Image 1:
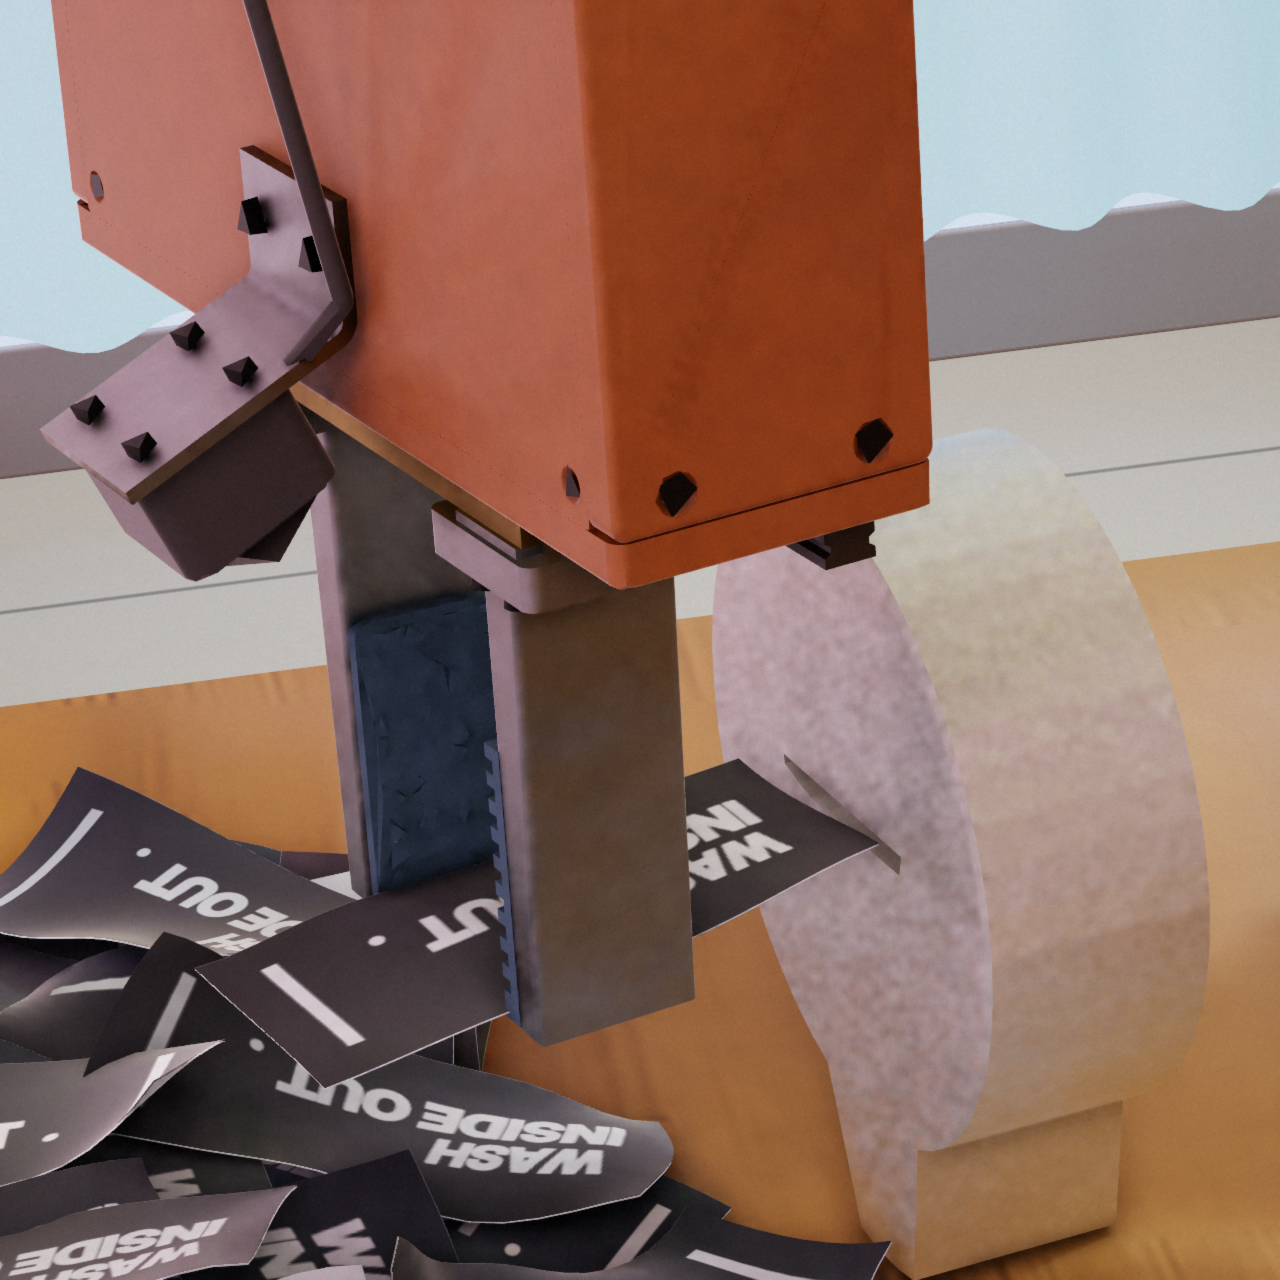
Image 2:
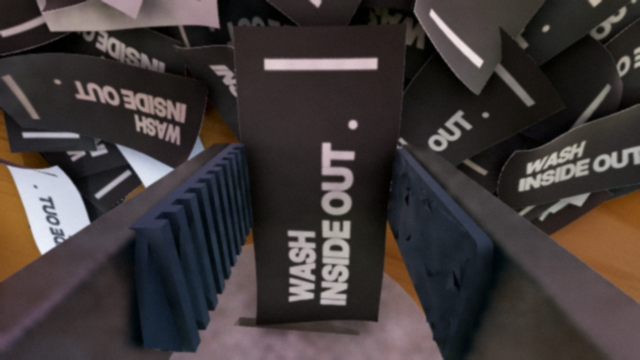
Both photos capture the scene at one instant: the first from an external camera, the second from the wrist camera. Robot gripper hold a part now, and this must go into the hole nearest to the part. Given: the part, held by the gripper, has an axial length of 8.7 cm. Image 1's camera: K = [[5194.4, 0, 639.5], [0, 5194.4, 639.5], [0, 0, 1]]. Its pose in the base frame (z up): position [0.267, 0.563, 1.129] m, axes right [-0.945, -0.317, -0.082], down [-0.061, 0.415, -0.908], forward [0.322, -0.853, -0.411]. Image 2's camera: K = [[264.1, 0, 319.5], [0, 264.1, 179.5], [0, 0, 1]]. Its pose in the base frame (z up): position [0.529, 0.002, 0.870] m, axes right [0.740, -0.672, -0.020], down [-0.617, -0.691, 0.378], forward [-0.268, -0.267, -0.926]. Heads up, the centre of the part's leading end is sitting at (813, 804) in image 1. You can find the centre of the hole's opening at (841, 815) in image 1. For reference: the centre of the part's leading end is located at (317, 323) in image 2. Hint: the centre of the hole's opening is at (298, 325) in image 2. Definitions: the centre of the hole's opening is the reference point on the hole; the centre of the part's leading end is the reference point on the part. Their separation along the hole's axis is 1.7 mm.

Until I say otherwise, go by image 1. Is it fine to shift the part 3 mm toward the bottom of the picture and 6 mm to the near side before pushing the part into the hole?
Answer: Not yet. Tilt the part's rear end 7 degrees toward the top of the picture and 5 degrees to the far side, pivoting on its leading end. Then make that move, and push it straight in.
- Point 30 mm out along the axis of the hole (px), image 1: (641, 866)
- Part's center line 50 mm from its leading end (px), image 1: (500, 931)
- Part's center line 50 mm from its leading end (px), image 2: (317, 178)
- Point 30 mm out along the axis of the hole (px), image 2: (309, 251)
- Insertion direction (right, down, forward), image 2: [-0.14, 0.92, 0.38]
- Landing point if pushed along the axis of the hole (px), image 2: (316, 326)
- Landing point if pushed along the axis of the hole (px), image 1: (824, 801)
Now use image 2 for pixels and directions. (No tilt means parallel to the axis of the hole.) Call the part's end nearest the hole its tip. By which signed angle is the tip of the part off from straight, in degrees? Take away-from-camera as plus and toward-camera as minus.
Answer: -4°
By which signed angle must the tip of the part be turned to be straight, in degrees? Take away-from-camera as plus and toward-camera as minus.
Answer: +4°
